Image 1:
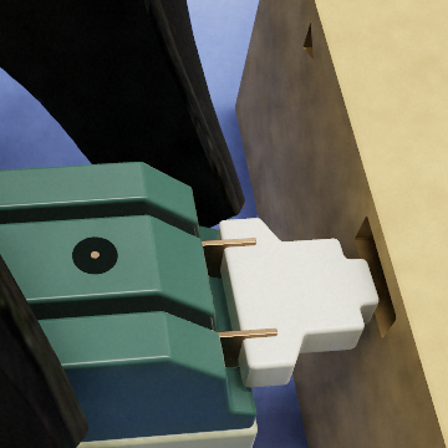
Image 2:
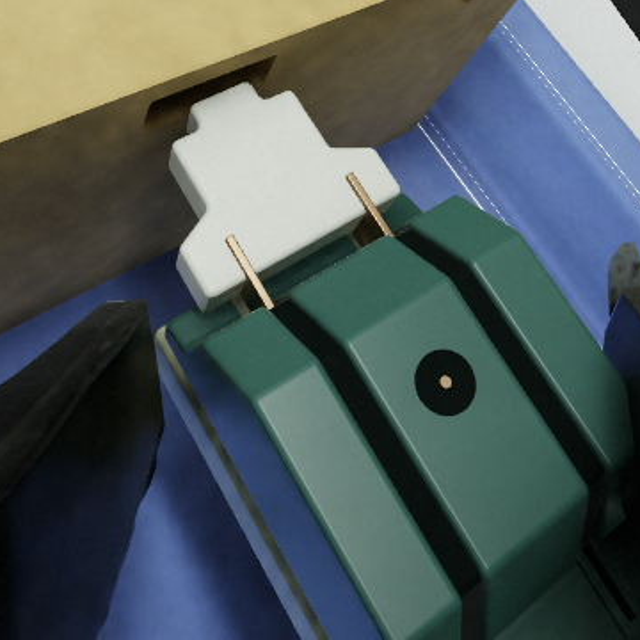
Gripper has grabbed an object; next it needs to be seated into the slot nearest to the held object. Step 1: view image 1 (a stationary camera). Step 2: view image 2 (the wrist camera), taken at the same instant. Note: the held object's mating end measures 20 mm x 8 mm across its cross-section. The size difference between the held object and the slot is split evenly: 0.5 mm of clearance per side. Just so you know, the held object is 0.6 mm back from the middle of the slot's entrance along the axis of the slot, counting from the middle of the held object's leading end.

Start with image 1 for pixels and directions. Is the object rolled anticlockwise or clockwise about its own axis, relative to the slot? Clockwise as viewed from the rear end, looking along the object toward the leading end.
anticlockwise

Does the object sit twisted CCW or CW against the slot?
It sits twisted 7° CCW.
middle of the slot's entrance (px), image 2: (210, 93)

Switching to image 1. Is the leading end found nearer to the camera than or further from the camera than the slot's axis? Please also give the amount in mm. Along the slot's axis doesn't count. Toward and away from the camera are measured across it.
further, 2.1 mm

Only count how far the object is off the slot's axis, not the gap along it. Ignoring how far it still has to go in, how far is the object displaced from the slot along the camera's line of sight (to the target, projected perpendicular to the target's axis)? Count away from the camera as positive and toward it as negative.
+2.1 mm
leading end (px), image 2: (216, 103)
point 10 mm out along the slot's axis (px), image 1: (321, 281)
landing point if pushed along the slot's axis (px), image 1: (371, 290)
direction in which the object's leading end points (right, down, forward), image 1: [0.99, -0.06, 0.08]
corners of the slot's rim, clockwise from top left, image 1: (367, 214), (396, 318), (382, 339), (354, 239)
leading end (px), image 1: (368, 291)
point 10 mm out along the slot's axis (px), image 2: (245, 148)

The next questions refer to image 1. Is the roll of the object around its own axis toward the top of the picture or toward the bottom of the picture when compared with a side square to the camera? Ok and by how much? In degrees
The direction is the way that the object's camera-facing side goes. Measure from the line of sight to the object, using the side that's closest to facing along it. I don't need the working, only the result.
up, 32 deg
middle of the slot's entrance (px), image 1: (374, 276)
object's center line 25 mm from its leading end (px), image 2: (303, 245)

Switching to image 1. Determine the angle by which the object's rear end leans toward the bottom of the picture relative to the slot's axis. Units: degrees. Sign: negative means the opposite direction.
-1

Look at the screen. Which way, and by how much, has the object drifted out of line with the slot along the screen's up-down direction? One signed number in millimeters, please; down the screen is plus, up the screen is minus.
+2.6 mm
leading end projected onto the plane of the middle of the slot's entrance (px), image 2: (214, 100)
